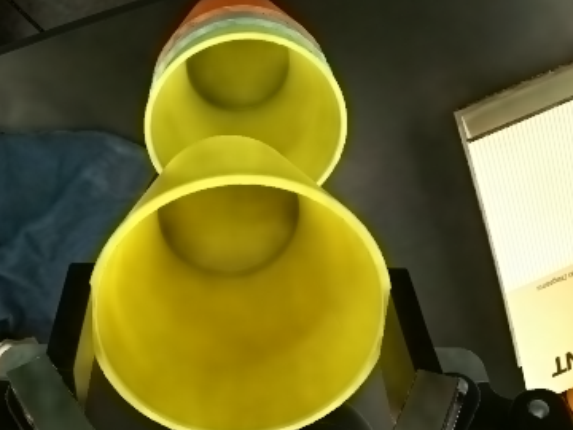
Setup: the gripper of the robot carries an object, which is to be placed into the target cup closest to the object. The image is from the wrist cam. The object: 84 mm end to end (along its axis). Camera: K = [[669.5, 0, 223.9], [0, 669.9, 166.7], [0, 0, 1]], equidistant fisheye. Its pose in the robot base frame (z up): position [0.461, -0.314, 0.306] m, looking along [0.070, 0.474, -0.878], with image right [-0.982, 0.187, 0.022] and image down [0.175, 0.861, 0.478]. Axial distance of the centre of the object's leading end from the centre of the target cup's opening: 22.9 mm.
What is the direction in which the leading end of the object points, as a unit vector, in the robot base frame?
[0.05, 0.20, -0.98]
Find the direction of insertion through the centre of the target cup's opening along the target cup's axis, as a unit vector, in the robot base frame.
[0.00, 0.00, -1.00]
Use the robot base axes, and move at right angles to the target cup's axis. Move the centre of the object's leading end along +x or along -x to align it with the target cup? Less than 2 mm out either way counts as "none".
-x
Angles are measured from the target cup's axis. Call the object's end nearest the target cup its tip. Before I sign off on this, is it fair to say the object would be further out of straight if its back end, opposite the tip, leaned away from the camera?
No
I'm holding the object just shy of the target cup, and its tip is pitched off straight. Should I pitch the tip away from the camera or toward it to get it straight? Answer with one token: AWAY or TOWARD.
TOWARD
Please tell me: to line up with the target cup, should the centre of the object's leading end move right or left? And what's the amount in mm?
9.2 mm right
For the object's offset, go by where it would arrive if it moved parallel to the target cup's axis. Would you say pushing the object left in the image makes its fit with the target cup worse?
Yes
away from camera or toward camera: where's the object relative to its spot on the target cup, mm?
away from camera, 19.5 mm
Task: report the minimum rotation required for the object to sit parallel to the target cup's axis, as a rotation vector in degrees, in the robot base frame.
[-11, 3, 0]
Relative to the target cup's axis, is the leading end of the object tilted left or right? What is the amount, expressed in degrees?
1° left
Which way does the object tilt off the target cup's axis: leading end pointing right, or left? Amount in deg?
1° left
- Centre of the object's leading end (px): (228,207)
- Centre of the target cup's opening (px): (246,131)
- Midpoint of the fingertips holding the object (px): (237,270)
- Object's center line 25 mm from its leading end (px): (230,233)
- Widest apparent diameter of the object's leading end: 150 px
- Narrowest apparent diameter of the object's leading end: 140 px
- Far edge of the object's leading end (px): (234,275)
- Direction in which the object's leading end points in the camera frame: [-0.03, -0.29, 0.96]
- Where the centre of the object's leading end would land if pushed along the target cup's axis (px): (226,177)
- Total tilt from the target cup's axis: 12°
